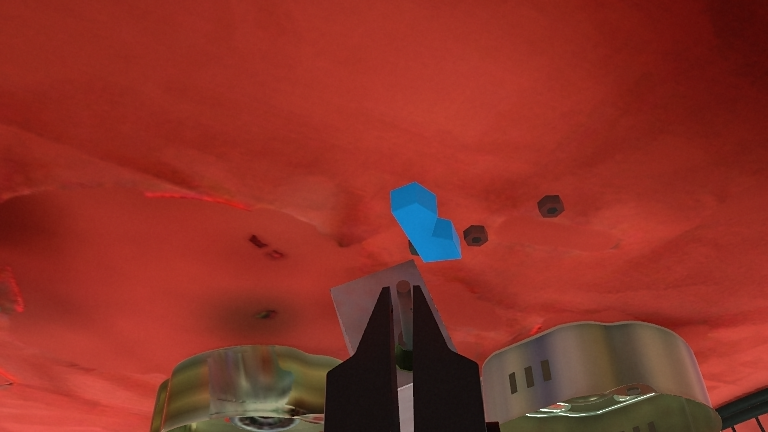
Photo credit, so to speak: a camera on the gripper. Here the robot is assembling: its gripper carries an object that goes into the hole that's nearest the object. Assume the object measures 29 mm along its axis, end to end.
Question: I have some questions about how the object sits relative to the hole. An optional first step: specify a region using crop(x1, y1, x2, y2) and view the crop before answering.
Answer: crop(350, 290, 470, 410)
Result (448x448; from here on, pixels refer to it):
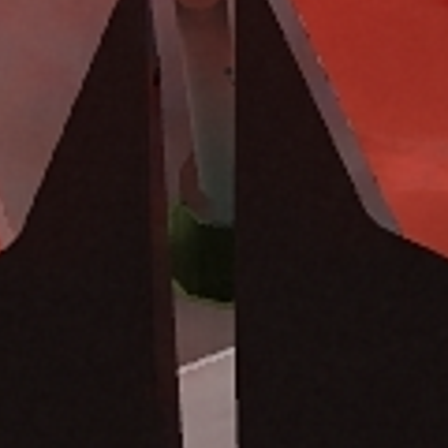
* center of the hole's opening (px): (223, 243)
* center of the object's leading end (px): (225, 196)
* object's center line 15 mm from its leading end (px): (212, 92)
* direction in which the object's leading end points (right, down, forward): [0.08, 0.59, 0.81]
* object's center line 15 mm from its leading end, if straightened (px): (207, 88)
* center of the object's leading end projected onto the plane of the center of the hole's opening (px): (227, 212)
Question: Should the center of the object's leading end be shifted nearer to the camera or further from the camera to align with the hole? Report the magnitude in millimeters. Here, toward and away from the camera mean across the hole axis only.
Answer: 2 mm nearer
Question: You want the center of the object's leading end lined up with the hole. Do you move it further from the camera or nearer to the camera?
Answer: nearer
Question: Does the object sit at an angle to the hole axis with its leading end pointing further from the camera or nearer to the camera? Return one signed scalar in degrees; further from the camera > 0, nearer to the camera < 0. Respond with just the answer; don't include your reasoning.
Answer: 1
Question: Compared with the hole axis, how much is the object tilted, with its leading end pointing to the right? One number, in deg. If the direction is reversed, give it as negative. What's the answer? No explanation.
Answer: -1
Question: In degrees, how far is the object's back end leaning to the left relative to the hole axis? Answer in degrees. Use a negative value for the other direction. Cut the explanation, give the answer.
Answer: -1
